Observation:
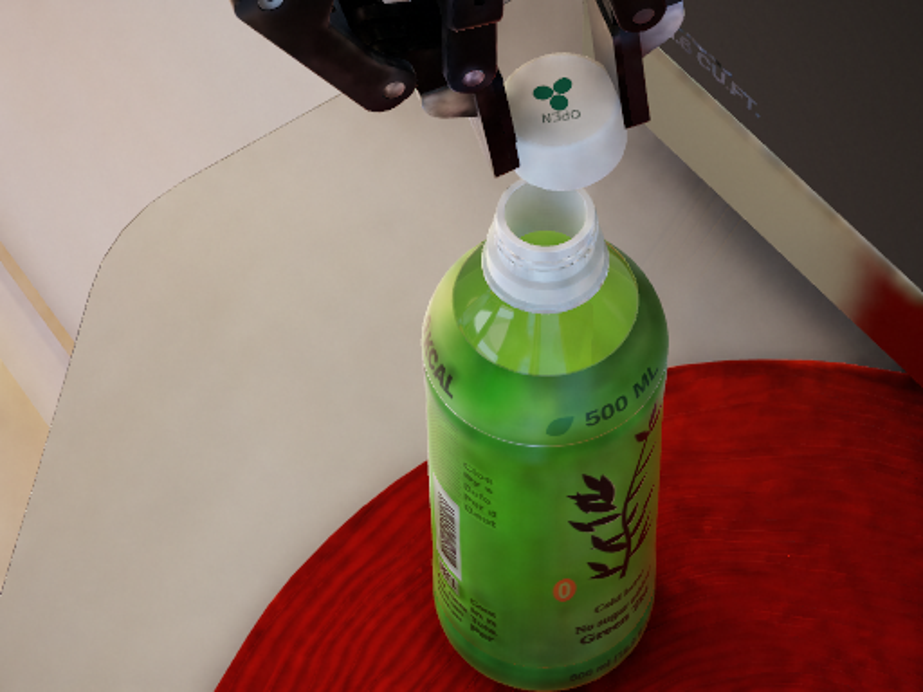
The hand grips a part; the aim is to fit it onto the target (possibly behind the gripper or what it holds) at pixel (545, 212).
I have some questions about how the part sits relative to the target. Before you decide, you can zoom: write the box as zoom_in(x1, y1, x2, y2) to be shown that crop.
zoom_in(410, 20, 670, 280)
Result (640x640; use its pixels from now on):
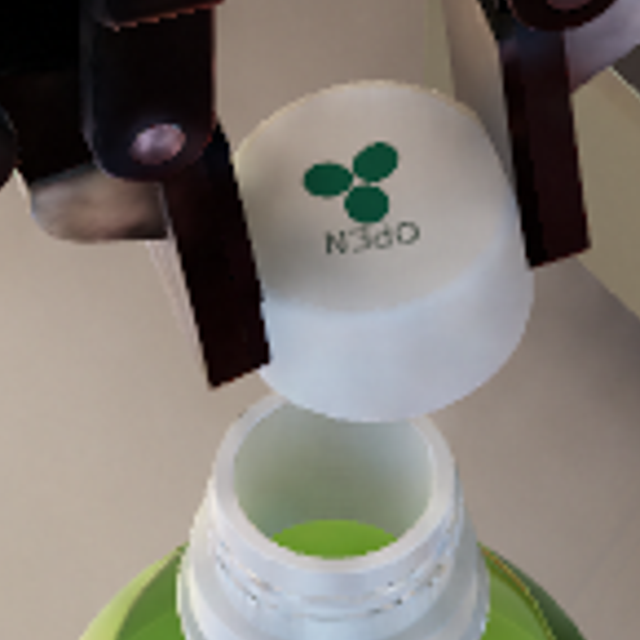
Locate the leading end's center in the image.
(383,302)
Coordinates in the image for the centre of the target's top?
(333,475)
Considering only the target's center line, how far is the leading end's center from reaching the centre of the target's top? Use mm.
28.1 mm
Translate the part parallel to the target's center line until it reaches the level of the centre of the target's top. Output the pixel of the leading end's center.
(381,472)
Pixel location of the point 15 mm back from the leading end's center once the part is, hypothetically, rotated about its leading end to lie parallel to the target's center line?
(385,207)
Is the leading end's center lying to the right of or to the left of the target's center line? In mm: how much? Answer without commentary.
Right, 4.9 mm
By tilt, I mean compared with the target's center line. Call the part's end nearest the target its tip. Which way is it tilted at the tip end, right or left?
right
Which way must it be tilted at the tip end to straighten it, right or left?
left
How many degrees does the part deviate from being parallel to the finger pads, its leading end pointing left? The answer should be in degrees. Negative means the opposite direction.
0
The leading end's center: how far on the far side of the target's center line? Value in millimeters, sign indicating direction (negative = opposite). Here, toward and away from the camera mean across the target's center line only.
+0.4
